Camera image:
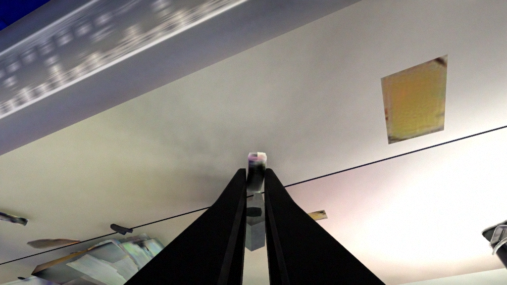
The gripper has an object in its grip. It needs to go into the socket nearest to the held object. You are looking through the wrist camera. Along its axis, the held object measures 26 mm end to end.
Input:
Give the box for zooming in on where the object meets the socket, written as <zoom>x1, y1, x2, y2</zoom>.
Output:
<zoom>200, 110, 320, 230</zoom>
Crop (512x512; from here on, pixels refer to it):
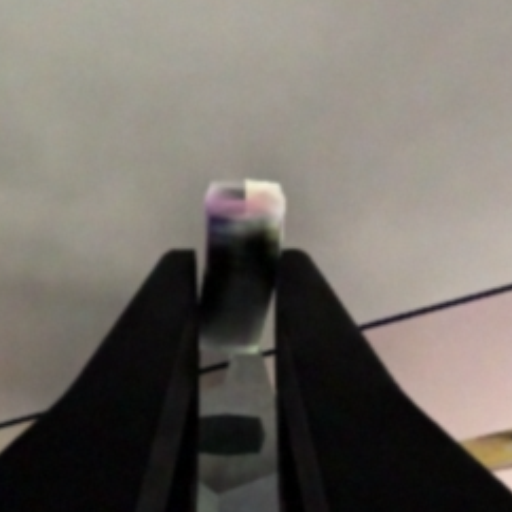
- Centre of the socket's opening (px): (226, 434)
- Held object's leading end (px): (228, 335)
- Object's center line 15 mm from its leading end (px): (237, 262)
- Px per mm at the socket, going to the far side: 7.7
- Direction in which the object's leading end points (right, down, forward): [-0.06, 0.63, 0.77]
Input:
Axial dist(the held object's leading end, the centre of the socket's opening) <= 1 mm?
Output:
No
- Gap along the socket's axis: 8.9 mm
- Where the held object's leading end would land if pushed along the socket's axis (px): (228, 383)
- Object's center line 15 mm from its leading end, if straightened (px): (228, 244)
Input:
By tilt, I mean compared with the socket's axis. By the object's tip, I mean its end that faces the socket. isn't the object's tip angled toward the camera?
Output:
no
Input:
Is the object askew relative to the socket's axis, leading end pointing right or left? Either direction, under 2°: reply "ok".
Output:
Left
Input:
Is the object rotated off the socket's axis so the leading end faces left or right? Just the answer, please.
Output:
Left
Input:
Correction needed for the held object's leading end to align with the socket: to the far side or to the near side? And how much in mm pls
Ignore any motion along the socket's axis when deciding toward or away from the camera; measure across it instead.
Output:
7.0 mm to the near side
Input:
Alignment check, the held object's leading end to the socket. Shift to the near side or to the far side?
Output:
Near side
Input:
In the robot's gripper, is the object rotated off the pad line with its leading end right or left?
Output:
Left
